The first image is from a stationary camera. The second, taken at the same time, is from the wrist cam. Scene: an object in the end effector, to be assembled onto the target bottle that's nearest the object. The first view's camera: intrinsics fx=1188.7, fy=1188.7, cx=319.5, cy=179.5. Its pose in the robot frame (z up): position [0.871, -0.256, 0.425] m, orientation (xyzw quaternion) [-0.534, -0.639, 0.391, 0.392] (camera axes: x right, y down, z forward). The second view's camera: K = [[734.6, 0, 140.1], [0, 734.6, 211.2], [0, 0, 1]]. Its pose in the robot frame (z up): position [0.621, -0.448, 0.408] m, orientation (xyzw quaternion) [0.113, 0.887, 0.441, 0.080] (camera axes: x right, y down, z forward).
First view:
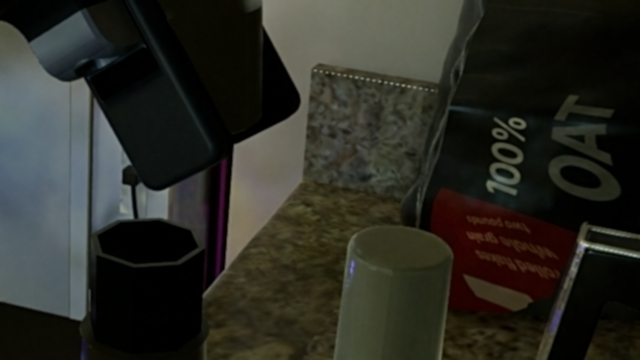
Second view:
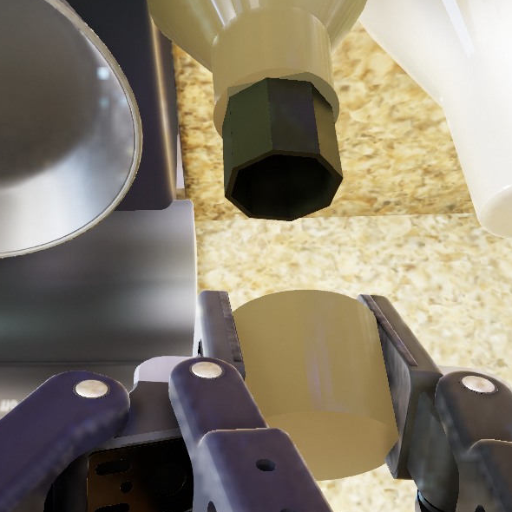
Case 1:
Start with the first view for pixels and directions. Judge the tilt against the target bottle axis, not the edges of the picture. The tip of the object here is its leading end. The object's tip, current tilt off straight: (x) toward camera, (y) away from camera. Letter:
x

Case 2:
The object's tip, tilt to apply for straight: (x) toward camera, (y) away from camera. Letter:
y

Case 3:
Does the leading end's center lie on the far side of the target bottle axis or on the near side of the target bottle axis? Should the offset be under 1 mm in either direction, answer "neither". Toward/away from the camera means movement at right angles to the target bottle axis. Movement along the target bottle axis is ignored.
Near side

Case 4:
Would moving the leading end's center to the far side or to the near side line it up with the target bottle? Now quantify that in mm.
2.1 mm to the far side
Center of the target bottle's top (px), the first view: [147, 241]
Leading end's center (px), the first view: [189, 116]
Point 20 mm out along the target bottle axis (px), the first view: [149, 160]
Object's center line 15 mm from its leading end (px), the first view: [187, 49]
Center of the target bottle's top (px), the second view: [282, 187]
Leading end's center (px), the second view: [297, 331]
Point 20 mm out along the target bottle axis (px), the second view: [289, 262]
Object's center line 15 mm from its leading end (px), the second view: [305, 397]
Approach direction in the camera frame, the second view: [0.04, -0.80, 0.60]
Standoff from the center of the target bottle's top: 31.8 mm
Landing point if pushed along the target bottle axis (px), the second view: [286, 209]
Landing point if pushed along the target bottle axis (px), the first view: [183, 246]

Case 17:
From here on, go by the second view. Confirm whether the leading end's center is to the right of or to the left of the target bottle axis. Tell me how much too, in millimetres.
0.4 mm right
